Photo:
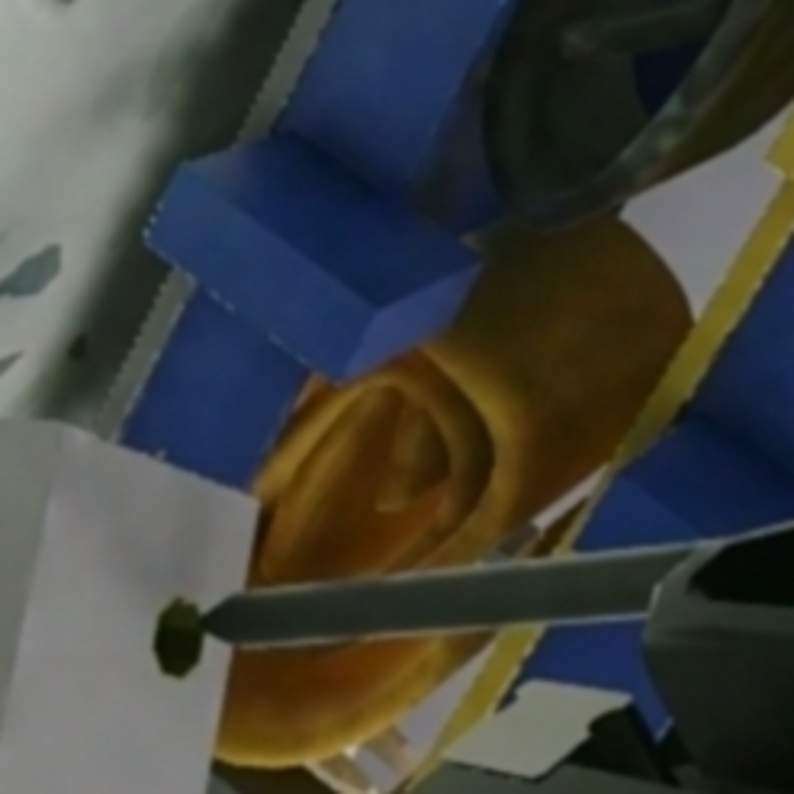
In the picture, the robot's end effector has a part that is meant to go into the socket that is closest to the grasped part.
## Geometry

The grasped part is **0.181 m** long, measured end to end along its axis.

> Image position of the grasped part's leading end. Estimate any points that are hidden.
(204, 623)
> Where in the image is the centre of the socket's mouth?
(179, 638)
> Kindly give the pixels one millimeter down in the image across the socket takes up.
8.6
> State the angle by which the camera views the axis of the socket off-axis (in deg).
49.9°
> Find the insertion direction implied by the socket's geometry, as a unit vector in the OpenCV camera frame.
[-0.77, 0.01, 0.63]
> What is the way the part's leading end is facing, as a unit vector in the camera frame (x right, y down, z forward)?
[-0.58, 0.17, 0.79]
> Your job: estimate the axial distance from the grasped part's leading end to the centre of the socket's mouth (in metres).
0.0037 m
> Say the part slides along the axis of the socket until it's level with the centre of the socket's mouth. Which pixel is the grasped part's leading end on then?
(180, 620)
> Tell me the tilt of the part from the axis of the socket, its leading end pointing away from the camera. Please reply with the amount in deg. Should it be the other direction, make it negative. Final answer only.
16.0
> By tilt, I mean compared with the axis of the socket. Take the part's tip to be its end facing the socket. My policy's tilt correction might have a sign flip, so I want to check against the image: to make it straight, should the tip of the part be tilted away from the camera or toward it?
The tip should be tilted toward the camera.
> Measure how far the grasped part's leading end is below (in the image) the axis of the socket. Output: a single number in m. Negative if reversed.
-0.0021
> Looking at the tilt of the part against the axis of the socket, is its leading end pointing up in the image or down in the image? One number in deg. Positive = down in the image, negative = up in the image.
6.6
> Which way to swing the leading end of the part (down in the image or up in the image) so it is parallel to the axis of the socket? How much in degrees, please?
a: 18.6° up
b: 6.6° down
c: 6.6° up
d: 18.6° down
c
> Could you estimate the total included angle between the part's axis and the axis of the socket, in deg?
17.3°
